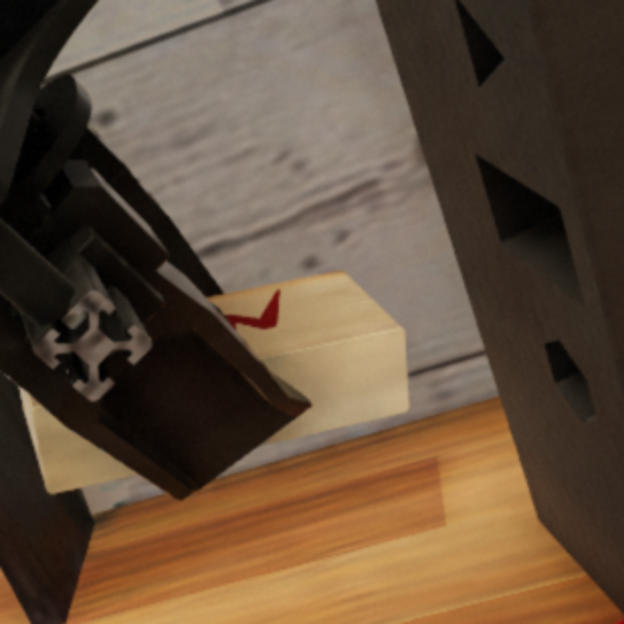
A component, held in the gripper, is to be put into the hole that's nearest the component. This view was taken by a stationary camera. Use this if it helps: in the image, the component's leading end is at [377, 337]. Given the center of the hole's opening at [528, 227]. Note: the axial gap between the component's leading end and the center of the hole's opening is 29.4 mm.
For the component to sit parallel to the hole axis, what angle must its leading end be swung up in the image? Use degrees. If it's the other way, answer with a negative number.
+14

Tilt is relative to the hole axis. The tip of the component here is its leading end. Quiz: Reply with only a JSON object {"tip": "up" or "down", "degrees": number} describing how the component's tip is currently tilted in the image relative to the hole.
{"tip": "down", "degrees": 14}

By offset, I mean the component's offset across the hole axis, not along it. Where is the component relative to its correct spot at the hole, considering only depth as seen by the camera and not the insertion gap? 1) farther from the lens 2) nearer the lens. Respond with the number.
1

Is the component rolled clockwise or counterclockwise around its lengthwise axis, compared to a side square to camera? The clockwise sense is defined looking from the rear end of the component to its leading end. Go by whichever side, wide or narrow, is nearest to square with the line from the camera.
clockwise

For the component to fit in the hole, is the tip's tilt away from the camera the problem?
Yes

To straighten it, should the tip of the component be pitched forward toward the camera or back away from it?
The tip should be pitched forward toward the camera.
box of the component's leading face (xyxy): [347, 268, 409, 412]
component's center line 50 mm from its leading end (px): [88, 395]
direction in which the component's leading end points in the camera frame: [0.95, -0.21, 0.22]
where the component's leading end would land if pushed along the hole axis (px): [529, 263]
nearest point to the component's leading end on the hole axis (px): [370, 304]
